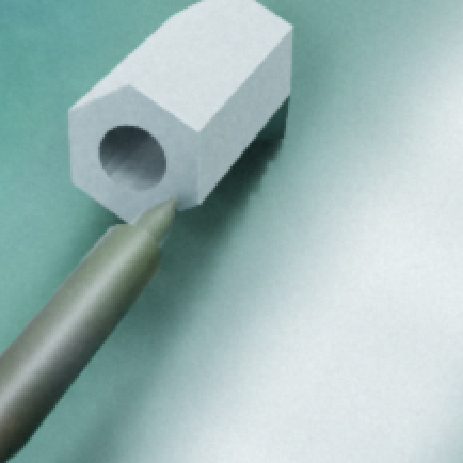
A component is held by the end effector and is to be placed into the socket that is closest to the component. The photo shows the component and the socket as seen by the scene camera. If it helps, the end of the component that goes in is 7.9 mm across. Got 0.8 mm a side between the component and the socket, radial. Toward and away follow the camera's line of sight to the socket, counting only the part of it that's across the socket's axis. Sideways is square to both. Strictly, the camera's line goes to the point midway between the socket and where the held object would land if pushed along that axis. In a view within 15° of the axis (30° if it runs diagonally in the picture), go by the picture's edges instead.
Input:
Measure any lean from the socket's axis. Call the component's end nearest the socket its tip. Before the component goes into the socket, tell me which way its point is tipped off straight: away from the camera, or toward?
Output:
Toward
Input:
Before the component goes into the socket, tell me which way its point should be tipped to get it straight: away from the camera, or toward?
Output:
Away
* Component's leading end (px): (173, 201)
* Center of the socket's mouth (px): (132, 158)
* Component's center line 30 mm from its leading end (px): (62, 337)
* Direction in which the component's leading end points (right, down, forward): [0.53, -0.54, 0.65]
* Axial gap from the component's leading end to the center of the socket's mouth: 3 mm
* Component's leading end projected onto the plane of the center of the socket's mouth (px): (181, 192)
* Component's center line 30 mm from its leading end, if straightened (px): (70, 322)
